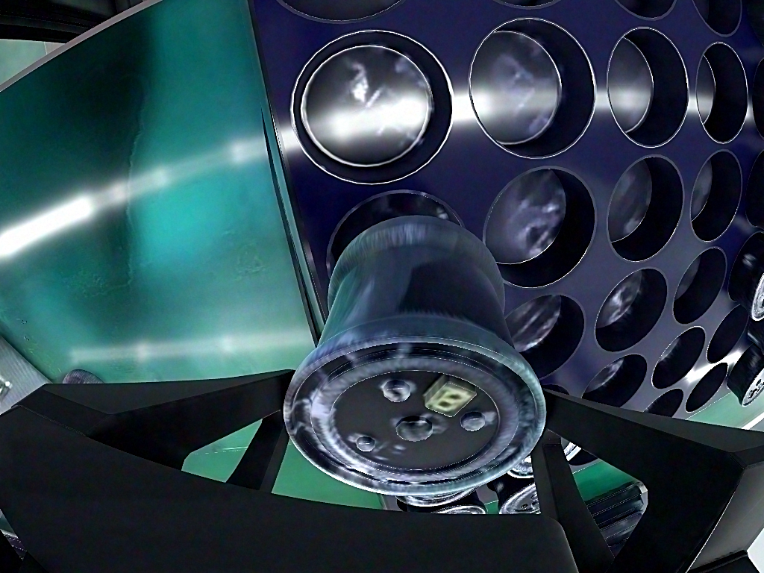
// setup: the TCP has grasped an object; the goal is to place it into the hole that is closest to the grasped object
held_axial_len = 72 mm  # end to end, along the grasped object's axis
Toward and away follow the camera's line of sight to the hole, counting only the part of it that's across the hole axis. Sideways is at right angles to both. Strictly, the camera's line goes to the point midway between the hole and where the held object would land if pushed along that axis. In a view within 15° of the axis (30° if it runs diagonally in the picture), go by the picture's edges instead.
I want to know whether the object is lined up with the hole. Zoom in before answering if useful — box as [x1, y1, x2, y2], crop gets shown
[250, 100, 670, 520]
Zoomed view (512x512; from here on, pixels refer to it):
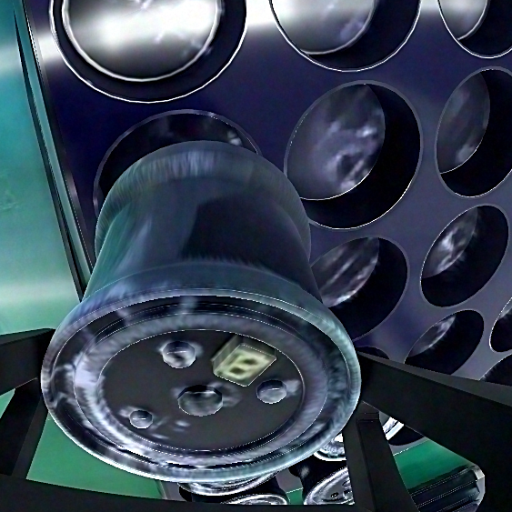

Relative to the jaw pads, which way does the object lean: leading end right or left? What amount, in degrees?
Left, 1°

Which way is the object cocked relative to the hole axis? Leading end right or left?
Right

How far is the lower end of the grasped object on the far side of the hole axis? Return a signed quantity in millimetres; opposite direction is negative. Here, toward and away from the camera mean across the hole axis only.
-3

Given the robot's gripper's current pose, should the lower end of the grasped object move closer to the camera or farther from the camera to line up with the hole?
Farther

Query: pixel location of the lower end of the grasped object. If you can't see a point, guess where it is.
(203, 236)

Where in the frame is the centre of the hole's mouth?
(182, 194)

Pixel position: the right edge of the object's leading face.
(302, 207)

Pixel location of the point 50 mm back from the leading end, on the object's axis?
(201, 341)

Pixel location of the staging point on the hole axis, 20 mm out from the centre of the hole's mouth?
(191, 214)

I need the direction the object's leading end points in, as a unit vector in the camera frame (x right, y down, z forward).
[0.08, -0.52, 0.85]

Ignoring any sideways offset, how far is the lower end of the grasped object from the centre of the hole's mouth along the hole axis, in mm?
45 mm

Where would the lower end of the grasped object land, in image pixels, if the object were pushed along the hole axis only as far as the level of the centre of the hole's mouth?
(182, 186)
